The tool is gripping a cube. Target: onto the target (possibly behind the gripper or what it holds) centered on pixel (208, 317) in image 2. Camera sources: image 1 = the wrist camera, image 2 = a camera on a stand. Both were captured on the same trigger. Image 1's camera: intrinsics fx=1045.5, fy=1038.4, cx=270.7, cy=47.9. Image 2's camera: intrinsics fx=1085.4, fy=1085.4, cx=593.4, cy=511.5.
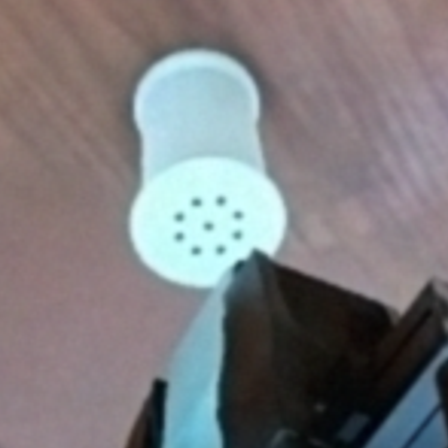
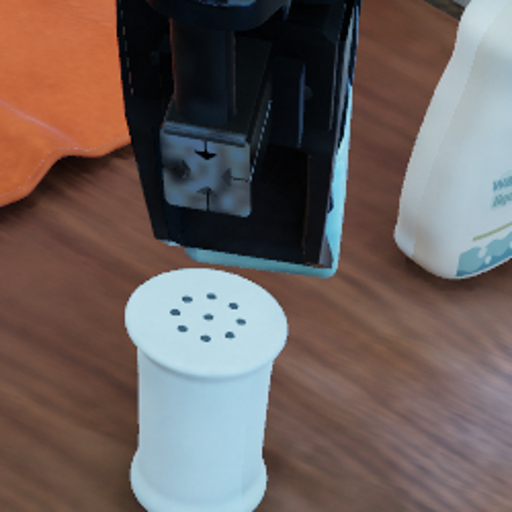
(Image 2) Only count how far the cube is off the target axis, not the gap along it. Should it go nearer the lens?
No

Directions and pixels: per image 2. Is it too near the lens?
Yes

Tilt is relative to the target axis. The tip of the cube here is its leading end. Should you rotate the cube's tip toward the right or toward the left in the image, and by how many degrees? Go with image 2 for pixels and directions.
Toward the left, 4°

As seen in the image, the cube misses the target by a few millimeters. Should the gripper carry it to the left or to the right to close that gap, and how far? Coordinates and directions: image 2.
To the left, 9.3 mm

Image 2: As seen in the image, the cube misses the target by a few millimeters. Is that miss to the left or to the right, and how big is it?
To the right, 9.3 mm

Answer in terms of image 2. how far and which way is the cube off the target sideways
9.3 mm right
